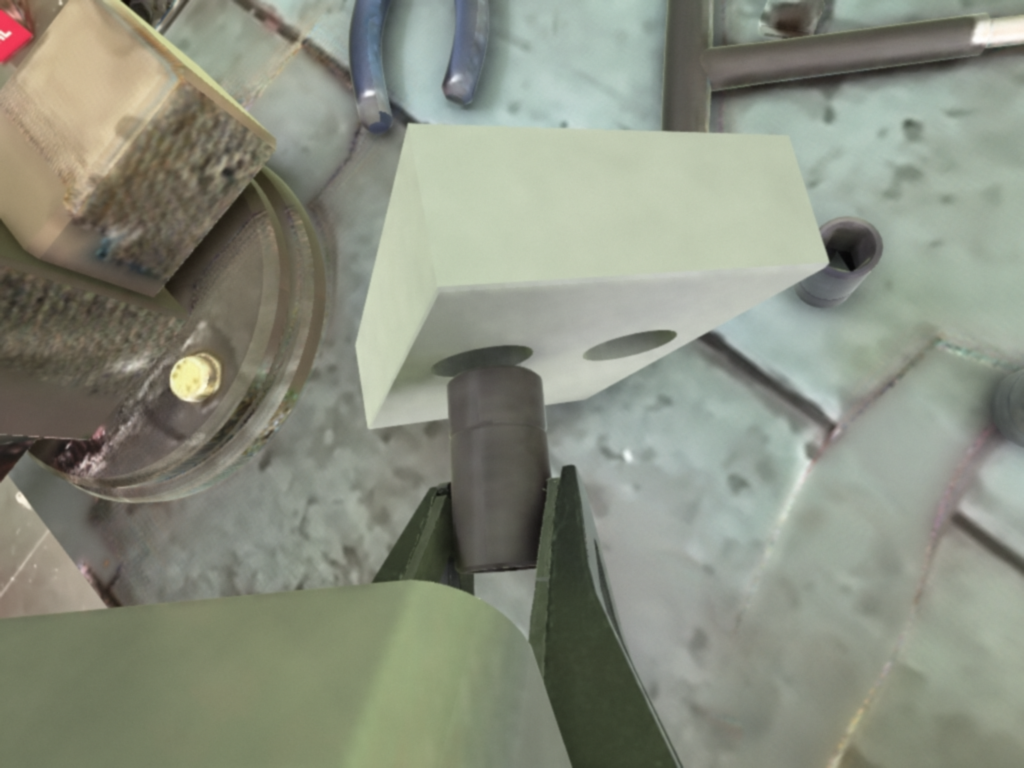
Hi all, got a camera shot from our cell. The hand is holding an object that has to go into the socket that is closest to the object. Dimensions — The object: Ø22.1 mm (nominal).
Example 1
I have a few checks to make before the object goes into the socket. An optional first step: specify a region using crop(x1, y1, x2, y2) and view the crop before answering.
crop(340, 300, 670, 630)
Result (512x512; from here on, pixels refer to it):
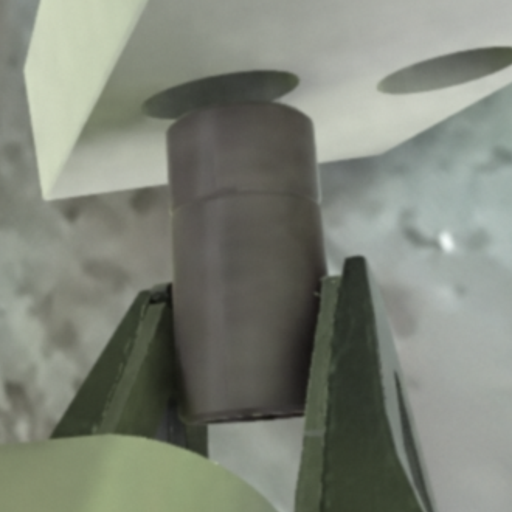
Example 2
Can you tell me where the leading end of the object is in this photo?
[239, 124]
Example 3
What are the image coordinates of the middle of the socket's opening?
[220, 96]
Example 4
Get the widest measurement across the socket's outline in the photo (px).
163 px
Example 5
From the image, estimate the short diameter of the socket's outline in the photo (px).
40 px
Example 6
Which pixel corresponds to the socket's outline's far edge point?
[224, 114]
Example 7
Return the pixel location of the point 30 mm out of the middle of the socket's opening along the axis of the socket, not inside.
[258, 297]
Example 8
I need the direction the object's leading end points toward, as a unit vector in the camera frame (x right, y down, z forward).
[-0.08, -0.94, 0.33]
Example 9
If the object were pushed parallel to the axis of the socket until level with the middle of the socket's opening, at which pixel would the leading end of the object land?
[234, 97]
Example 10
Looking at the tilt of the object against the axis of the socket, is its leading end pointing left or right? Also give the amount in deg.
right, 7 degrees
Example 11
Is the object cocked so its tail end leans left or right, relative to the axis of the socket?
left
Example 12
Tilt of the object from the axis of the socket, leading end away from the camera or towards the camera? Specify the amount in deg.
away, 8 degrees
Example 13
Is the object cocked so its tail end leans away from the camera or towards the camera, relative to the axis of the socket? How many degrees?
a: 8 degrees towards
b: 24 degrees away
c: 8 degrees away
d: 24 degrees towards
a
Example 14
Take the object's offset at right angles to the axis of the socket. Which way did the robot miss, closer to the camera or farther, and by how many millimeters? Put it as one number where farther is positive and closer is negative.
+2.4 mm
